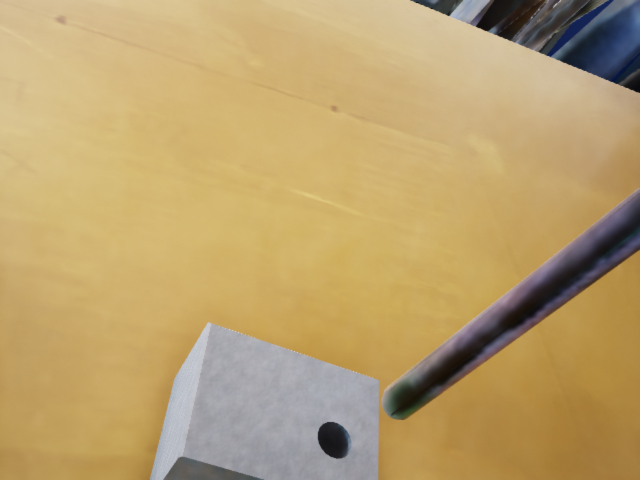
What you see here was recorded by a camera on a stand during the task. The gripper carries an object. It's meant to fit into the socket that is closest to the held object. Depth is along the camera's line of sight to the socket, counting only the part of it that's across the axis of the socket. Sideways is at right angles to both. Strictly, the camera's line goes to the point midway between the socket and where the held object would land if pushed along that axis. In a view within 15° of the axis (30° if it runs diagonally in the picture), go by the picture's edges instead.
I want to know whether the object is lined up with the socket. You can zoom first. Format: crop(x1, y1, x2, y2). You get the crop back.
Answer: crop(300, 270, 510, 480)
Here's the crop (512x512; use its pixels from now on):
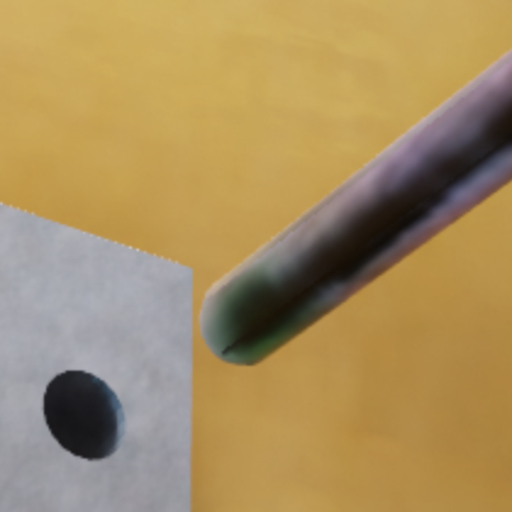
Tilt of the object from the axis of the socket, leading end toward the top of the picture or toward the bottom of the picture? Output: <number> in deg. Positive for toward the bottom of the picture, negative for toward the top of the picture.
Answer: -5
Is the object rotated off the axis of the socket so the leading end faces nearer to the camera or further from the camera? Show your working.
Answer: If it were straight, the object would be seen about 43° from end-on
It's seen about 48° from end-on
Its tail end leans 48 - 43 = 5° further from the camera, so its leading end points nearer to the camera
Answer: Nearer
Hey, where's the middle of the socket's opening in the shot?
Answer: (84, 414)
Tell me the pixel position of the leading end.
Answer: (225, 332)
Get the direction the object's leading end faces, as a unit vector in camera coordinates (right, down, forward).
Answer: [-0.54, 0.58, 0.61]
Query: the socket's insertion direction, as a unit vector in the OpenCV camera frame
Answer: [-0.43, 0.63, 0.65]
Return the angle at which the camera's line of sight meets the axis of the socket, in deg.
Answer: 39°
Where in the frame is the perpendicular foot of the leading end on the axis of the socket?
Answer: (200, 295)
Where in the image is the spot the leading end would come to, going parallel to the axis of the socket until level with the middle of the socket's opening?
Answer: (105, 449)
